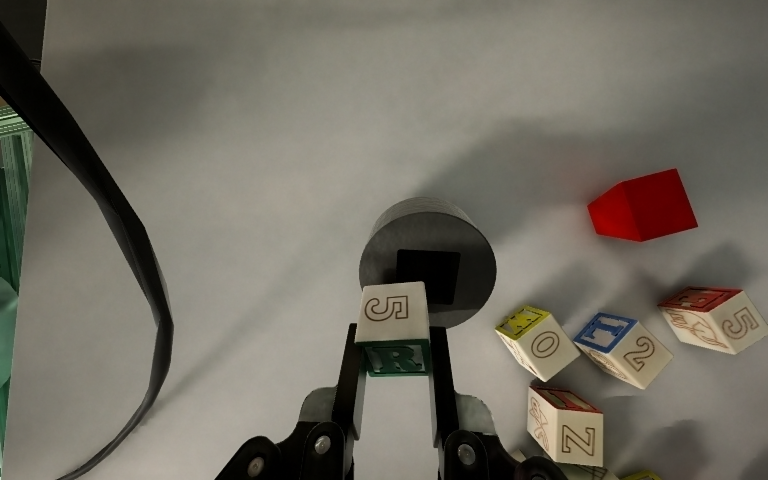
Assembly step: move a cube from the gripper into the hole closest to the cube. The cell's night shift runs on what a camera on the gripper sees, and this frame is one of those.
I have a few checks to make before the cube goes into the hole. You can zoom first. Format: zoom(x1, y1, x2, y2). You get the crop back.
zoom(280, 160, 500, 380)
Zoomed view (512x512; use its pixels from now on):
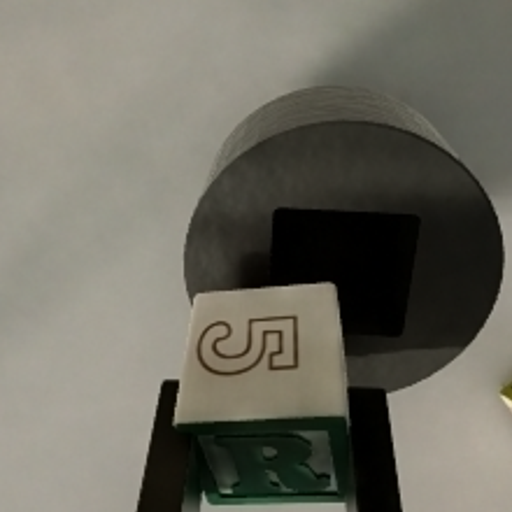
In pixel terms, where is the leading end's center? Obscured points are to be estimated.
(273, 332)
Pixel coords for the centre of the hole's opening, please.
(340, 274)
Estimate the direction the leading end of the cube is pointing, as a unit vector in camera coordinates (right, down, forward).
[0.07, -0.60, 0.80]
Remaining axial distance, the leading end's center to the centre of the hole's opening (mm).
6.9 mm
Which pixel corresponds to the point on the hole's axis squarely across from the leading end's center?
(342, 291)
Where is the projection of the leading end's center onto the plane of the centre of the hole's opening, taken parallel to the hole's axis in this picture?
(274, 315)
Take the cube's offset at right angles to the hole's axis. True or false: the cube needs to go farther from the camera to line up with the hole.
False
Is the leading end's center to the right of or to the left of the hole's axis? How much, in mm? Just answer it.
Left, 15.5 mm
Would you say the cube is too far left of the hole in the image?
Yes
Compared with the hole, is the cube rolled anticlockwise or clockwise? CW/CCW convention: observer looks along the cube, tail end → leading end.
Anticlockwise
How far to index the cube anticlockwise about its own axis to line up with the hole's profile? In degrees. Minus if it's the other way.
-11
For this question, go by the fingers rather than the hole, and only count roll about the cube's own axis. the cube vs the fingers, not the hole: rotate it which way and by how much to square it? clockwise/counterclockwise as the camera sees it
clockwise, 8°
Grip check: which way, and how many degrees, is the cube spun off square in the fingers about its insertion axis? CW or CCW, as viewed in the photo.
CCW 8°
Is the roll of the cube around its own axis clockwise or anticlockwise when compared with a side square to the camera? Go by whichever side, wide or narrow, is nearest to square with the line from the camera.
Anticlockwise
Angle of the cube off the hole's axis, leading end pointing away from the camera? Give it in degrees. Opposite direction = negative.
-15
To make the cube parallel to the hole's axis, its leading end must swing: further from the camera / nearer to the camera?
Further
